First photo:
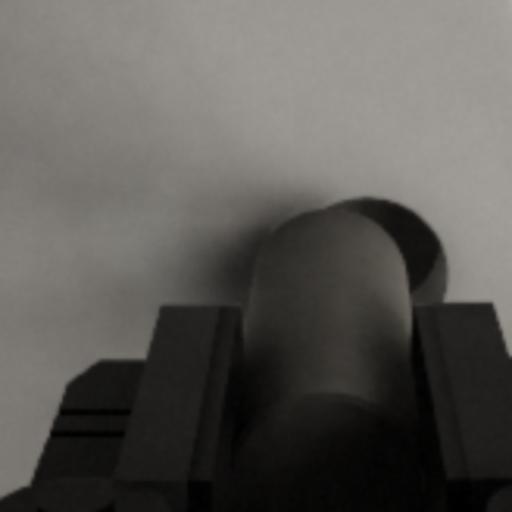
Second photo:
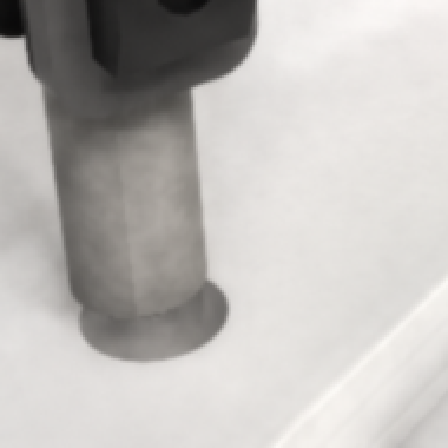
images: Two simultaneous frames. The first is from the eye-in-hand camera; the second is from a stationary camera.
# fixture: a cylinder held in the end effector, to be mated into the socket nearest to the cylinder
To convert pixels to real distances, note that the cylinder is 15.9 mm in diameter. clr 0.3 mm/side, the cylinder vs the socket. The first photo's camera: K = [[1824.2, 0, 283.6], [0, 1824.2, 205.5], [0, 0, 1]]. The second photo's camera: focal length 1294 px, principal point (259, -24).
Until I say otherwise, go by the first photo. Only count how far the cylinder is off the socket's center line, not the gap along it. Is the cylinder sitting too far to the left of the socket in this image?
Yes
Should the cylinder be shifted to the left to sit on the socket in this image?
No
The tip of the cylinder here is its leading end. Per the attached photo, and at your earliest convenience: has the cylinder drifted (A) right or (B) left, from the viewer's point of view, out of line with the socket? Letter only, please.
B
